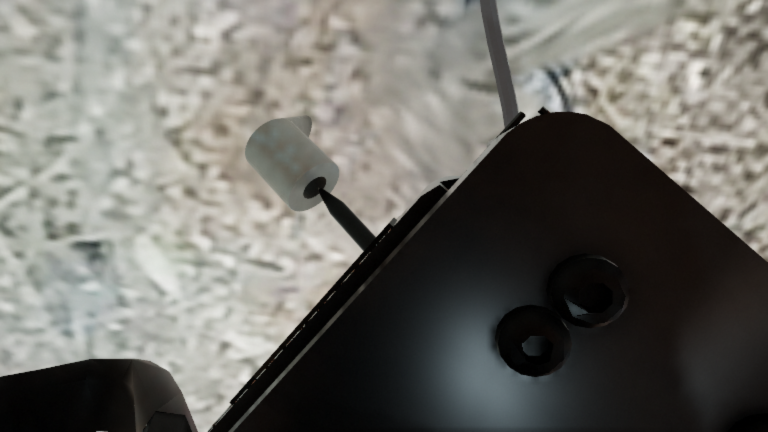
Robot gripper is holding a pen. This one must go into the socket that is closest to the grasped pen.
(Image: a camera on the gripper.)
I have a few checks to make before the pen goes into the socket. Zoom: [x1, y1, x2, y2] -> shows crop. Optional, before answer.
[290, 150, 390, 250]
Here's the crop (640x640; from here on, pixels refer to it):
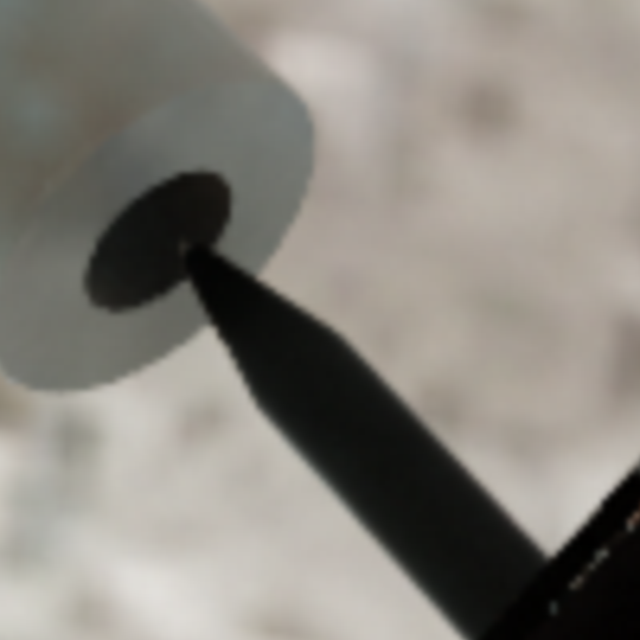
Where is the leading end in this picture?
[180, 241]
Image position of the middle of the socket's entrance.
[159, 242]
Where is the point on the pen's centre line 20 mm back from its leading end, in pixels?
[357, 435]
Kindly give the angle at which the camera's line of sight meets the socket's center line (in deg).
60
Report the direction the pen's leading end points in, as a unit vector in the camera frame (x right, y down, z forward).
[-0.64, -0.66, 0.39]
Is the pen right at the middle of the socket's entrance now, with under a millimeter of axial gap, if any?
Yes
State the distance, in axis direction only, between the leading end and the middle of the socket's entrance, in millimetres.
0.4
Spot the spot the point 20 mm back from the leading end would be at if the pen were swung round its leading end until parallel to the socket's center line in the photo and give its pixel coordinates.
[369, 433]
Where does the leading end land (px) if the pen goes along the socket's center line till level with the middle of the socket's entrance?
[177, 237]
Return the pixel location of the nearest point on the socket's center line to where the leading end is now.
[163, 245]
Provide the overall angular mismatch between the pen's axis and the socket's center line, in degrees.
4
